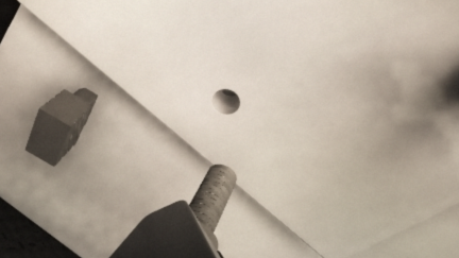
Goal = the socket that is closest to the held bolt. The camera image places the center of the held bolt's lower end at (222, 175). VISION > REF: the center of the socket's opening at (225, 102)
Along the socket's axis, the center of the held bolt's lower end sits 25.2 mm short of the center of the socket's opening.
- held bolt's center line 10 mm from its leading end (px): (209, 202)
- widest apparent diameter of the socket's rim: 28 px
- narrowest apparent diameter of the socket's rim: 24 px
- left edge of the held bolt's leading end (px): (208, 169)
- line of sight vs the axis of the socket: 28°
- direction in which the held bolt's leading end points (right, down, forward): [0.41, -0.52, 0.75]
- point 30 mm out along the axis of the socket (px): (208, 155)
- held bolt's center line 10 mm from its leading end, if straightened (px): (216, 200)
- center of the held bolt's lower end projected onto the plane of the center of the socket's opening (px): (234, 128)
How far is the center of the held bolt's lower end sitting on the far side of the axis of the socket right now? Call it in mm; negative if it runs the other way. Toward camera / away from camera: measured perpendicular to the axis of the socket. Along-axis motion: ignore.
8.8
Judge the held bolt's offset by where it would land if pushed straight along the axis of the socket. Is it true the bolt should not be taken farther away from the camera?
Yes
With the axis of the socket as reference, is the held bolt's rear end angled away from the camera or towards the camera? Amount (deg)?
9° away
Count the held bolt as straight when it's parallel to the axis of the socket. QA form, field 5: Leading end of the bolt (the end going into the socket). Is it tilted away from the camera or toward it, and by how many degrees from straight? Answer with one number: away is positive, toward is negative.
-9°
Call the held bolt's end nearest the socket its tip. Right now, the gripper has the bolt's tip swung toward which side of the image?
Right
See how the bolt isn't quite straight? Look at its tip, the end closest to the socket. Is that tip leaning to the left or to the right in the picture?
Right
